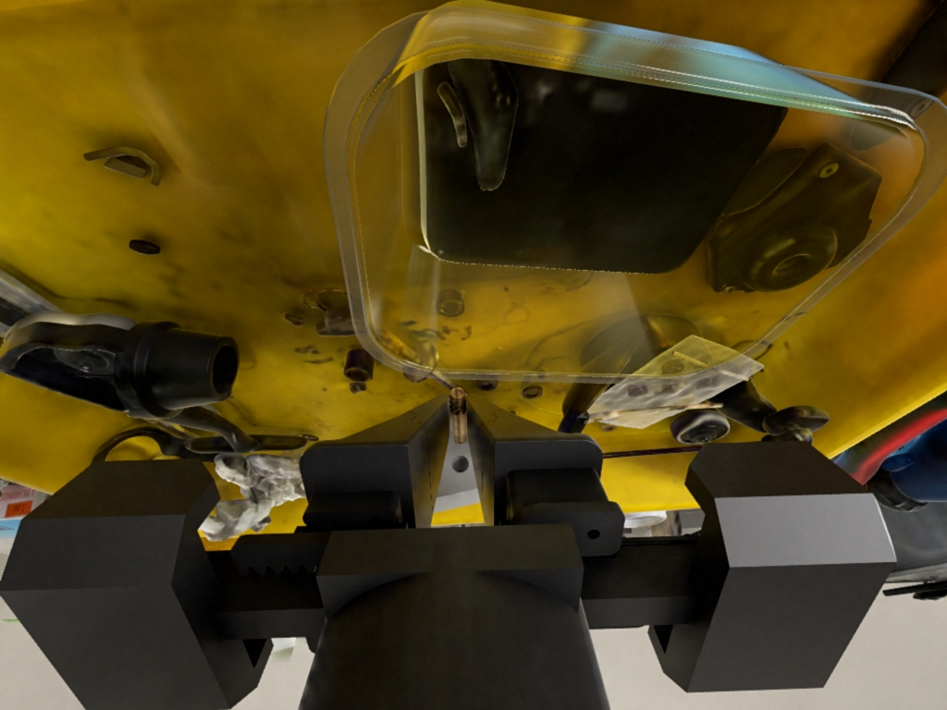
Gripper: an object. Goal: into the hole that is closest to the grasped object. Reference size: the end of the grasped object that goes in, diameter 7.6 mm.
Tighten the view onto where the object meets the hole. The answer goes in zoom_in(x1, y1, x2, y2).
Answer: zoom_in(400, 380, 510, 490)
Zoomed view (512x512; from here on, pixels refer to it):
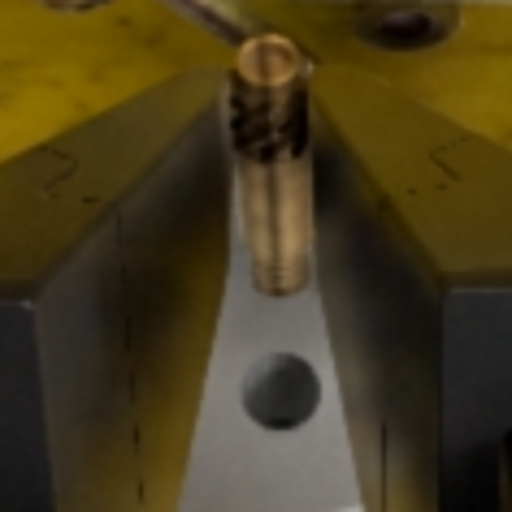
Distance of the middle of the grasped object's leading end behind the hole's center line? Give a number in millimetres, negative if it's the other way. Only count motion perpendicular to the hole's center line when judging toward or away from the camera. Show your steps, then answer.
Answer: Leading end at (280, 270), hole at (280, 391)
Gap along the axis ≈ 12.9 mm
Pushed straight in, it lands at (279, 319)
Its miss has a component of 71.3 px away from the viewer
Scale that way ≈ 8.91 px/mm
Offset = 71.3 / 8.91 = 8.0 mm
Answer: 8.0
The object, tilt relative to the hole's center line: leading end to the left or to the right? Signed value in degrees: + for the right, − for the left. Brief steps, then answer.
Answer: Leading end at (280, 270)
30 mm back along its center line: (269, 81)
If it were straight, that would be at (281, 131)
The difference has a component of 12.8 px to the left
At about 11.06 px/mm, that's 12.8 / 11.06 = 1.2 mm
Its back end leans asin(1.2 / 30) = 2° that way, so its leading end points to the right
Answer: 2
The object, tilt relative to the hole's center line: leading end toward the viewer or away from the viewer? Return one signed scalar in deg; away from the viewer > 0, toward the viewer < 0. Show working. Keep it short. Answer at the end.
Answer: Leading end at (280, 270)
30 mm back along its center line: (269, 81)
If it were straight, that would be at (281, 131)
The difference has a component of 53.2 px away from the viewer
At about 9.65 px/mm, that's 53.2 / 9.65 = 5.5 mm
Its back end leans asin(5.5 / 30) = 11° that way, so its leading end points toward the viewer
Answer: -11
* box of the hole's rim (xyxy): [239, 352, 321, 430]
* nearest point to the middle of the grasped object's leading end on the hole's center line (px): (281, 344)
